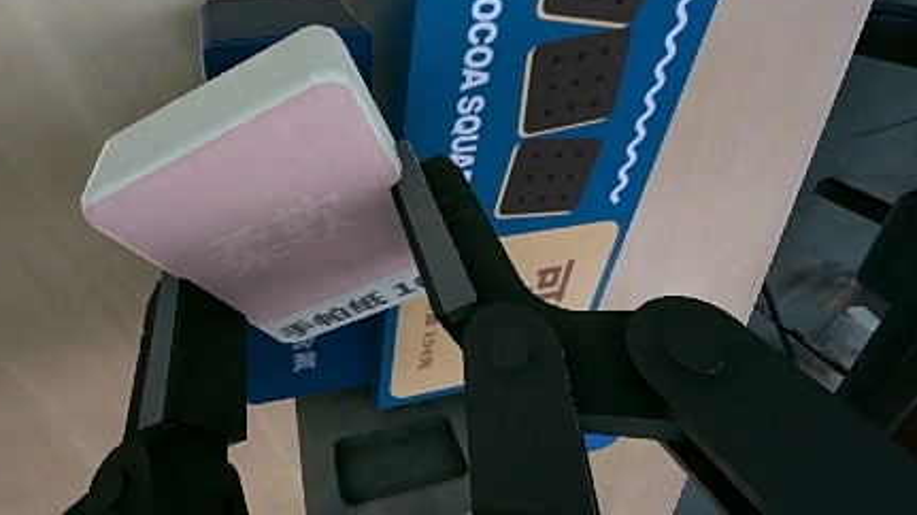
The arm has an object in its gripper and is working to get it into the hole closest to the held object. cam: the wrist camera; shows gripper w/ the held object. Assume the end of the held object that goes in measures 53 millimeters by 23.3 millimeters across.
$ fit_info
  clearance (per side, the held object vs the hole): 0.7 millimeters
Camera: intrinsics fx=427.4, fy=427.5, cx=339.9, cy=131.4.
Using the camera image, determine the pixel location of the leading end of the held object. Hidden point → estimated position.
[364, 283]
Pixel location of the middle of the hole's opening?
[398, 456]
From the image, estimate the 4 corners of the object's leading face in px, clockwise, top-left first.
[288, 282], [432, 223], [456, 285], [291, 347]
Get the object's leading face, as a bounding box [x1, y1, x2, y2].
[288, 223, 456, 347]
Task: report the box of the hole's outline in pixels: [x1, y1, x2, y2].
[330, 412, 472, 509]
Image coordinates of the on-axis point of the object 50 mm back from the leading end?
[275, 178]
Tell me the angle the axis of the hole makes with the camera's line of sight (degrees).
25.0°
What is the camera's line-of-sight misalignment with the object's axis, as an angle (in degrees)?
35.3°
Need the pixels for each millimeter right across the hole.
2.4
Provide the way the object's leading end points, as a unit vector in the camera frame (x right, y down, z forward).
[0.42, 0.68, 0.60]
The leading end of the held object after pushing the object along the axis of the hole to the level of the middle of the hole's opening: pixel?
[371, 477]
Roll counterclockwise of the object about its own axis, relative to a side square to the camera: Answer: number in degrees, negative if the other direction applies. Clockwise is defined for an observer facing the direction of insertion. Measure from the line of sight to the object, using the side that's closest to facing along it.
-25.1
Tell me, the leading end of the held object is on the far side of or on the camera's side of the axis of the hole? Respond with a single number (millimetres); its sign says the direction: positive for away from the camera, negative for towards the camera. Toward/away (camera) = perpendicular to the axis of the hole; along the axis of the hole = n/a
-8.1
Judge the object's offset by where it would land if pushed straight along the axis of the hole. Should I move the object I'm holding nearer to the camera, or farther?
I should move it farther.
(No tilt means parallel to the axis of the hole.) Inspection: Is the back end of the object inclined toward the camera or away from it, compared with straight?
The back end is inclined 15.5° toward the camera.
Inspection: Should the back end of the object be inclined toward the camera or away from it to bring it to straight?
The back end should be inclined 15.5° away from the camera.
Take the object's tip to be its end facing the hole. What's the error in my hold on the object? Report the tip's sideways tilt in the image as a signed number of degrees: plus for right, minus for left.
20.8°
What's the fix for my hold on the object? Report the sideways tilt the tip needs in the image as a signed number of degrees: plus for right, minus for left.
-20.8°
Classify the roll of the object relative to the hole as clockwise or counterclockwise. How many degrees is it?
clockwise, 5.4°
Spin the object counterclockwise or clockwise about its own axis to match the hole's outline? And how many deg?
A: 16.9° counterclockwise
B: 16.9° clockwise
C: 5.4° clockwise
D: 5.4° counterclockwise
D
